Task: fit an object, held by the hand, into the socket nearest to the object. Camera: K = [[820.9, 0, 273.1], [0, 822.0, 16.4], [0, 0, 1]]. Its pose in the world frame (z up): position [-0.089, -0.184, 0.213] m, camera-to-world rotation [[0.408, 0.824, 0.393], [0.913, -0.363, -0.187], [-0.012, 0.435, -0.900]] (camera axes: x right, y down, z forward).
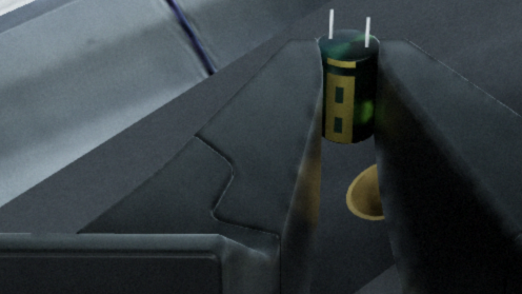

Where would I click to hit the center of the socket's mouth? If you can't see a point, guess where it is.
(386, 187)

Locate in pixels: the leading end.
(344, 128)

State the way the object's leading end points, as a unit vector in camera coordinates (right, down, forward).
[0.00, 0.89, 0.45]

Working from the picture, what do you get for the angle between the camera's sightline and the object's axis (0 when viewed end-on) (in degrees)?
56°

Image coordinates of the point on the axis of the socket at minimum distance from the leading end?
(346, 105)

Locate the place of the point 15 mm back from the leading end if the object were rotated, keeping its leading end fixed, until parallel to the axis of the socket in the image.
(301, 38)

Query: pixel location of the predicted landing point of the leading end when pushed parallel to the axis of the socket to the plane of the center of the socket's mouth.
(386, 213)

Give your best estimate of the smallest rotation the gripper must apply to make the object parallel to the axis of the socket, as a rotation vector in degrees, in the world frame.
[0, -1, 24]

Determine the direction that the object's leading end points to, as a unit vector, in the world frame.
[0.91, -0.40, -0.01]

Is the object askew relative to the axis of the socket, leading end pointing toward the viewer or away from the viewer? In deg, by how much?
Away, 5°

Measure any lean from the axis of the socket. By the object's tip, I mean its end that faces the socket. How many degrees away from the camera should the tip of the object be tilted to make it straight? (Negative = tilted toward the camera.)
-5°

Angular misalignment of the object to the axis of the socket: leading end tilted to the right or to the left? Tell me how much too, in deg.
Left, 23°

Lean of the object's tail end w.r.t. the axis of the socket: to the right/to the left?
Right

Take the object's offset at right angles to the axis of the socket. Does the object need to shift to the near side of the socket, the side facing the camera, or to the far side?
far

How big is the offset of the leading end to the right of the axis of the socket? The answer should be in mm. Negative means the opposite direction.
-1.6

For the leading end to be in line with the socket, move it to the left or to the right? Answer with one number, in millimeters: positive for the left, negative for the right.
-1.6
